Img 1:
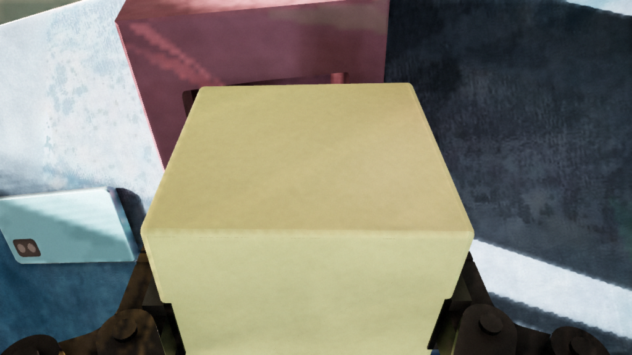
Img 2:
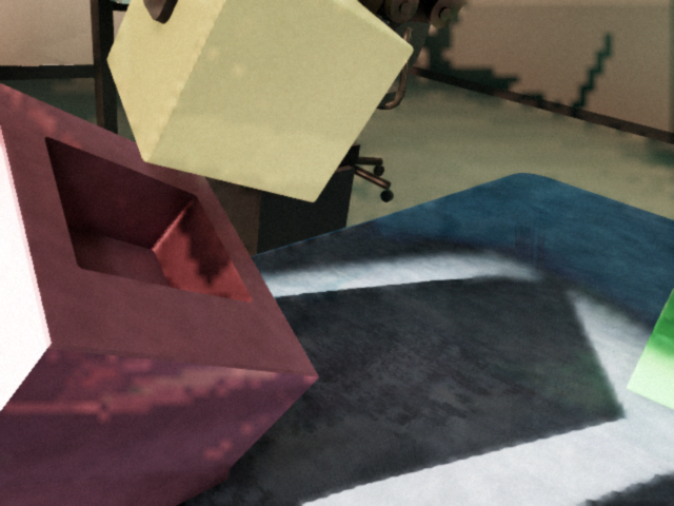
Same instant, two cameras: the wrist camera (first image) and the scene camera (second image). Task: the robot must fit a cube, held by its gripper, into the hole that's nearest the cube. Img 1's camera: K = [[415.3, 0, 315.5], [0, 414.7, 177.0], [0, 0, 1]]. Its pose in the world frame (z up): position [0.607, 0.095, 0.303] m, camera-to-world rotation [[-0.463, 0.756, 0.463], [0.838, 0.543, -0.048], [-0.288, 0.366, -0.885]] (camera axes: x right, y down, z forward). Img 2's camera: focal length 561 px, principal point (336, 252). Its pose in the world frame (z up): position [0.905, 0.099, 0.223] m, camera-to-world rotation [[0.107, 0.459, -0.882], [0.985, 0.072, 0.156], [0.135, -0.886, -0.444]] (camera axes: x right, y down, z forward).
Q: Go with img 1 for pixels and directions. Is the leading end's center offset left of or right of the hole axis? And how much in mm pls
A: 10.9 mm right
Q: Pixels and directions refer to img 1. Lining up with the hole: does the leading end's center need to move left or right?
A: left
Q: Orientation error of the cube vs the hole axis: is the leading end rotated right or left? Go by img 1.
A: right
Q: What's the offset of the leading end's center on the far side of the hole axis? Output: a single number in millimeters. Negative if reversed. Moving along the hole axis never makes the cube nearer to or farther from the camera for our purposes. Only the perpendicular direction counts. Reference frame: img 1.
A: -14.7
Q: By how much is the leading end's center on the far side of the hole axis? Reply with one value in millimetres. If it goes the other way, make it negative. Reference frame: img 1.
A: -14.7
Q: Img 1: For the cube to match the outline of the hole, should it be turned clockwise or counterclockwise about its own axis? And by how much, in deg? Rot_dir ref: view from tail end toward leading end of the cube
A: 3° counterclockwise
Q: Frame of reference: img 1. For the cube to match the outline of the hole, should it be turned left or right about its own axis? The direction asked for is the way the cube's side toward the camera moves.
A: left
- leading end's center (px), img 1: (303, 168)
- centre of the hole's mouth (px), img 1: (273, 152)
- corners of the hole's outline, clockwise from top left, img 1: (175, 90), (349, 70), (346, 198), (209, 220)
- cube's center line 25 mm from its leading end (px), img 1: (305, 212)
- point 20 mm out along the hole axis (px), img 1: (278, 177)
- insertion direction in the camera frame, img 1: [-0.21, -0.60, 0.77]
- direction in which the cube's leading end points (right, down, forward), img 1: [-0.04, -0.62, 0.79]
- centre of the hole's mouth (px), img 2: (150, 222)
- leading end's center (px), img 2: (210, 134)
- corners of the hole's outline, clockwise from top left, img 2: (37, 132), (195, 194), (256, 307), (78, 267)
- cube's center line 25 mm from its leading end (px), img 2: (239, 79)
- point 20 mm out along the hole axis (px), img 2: (179, 184)
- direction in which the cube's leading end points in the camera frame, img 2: [-0.53, 0.74, 0.41]
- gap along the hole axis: 37.7 mm
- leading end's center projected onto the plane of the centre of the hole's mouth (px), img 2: (157, 204)
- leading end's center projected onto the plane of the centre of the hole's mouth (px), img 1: (288, 121)
